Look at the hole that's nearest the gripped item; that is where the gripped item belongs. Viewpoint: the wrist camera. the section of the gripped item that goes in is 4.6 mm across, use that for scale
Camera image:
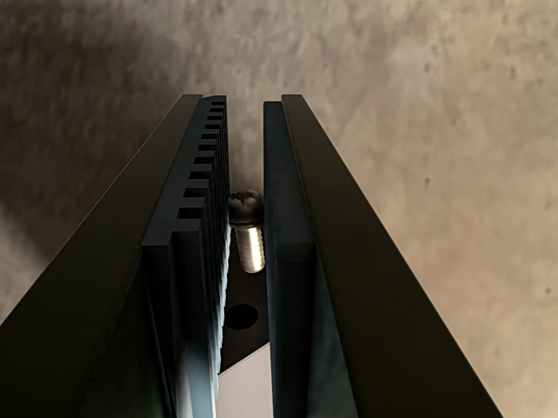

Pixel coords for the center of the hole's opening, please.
(241, 316)

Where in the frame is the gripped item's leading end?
(253, 265)

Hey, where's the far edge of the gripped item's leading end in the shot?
(251, 257)

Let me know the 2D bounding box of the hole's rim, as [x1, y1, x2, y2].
[223, 304, 258, 330]

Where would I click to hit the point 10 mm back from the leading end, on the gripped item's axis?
(247, 224)

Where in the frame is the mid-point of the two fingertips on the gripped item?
(243, 163)

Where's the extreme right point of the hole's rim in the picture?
(258, 313)

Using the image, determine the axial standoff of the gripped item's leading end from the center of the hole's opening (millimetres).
12.8

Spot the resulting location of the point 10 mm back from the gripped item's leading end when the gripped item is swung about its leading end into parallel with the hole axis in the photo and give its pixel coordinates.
(247, 222)

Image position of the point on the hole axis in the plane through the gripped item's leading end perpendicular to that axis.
(233, 269)

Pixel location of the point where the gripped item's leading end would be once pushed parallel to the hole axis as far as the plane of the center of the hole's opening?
(259, 312)

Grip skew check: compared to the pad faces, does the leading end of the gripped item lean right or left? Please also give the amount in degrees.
6° right

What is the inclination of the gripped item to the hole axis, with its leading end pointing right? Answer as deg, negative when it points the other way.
+1

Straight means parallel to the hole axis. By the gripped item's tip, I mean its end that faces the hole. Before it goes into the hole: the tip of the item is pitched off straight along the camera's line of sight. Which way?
Away from the lens
